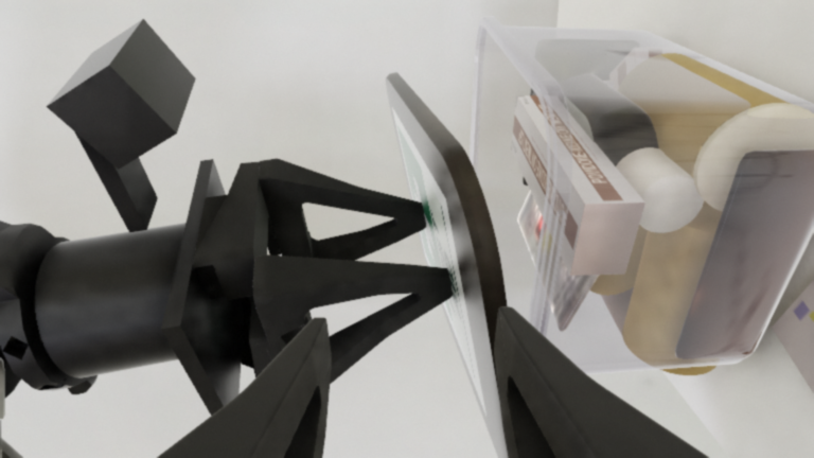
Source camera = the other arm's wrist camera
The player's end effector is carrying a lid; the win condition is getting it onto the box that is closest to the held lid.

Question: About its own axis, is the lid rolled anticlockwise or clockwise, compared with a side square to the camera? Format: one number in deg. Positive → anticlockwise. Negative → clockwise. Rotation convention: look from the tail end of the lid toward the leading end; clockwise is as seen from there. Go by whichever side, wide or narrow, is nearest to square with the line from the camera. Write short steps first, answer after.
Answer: Across its leading end, its midline runs from [419, 97] to [467, 343]
Square to the camera, that would run from [410, 101] to [483, 375]
So it's rolled about 30° clockwise
=> -30
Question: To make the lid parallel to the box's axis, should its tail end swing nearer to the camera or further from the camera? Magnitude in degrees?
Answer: further, 4°
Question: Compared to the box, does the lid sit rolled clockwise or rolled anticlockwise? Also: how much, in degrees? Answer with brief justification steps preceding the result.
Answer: Across its leading end, its midline runs from [419, 97] to [467, 343]
Matched to the box, that would run from [421, 100] to [464, 337]
So it's rolled about 5° anticlockwise
=> anticlockwise, 5°
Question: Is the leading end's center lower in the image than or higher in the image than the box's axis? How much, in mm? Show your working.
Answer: Leading end at [446, 237], box at [492, 177]
Gap along the axis ≈ 23.9 mm
Pushed straight on, it lands at [497, 236]
Its miss has a component of 58.2 px toward the bottom of the picture
Scale that way ≈ 2.1 px/mm
Offset = 58.2 / 2.1 = 27.7 mm
=> lower, 27.7 mm
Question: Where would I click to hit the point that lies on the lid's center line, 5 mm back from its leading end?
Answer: [436, 239]
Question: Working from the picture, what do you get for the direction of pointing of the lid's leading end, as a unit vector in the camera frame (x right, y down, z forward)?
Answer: [0.97, -0.25, 0.04]
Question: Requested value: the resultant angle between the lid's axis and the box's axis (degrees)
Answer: 14°
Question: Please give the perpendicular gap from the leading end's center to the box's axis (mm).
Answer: 30.6 mm
